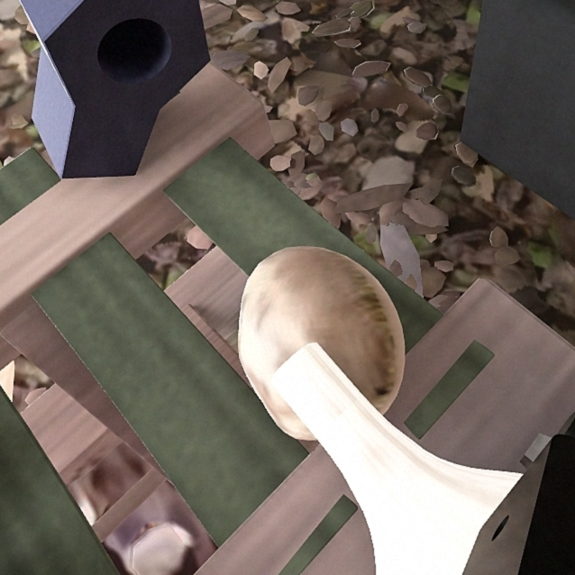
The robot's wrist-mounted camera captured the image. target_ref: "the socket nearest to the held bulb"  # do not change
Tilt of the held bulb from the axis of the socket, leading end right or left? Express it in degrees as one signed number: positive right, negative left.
-9
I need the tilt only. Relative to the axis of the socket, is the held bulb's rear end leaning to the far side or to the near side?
far side
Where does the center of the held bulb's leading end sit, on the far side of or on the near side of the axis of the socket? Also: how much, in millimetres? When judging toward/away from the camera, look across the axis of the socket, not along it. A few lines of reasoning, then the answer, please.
Leading end at (291, 359), socket at (135, 52)
Gap along the axis ≈ 90.7 mm
Pushed straight in, it lands at (117, 73)
Its miss has a component of 9.6 px to the far side
Scale that way ≈ 3.27 px/mm
Offset = 9.6 / 3.27 = 2.9 mm
So: far side, 2.9 mm
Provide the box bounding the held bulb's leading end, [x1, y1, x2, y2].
[268, 339, 314, 380]
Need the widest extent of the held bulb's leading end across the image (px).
61 px
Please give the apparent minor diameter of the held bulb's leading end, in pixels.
7 px
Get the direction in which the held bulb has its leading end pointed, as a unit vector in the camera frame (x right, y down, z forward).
[-0.67, -0.70, 0.24]
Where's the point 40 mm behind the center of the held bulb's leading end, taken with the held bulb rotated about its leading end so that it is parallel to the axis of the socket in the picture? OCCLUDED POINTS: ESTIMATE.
(419, 569)
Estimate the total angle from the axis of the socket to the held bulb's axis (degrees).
14°
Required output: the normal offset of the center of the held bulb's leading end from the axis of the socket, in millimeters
7.5 mm
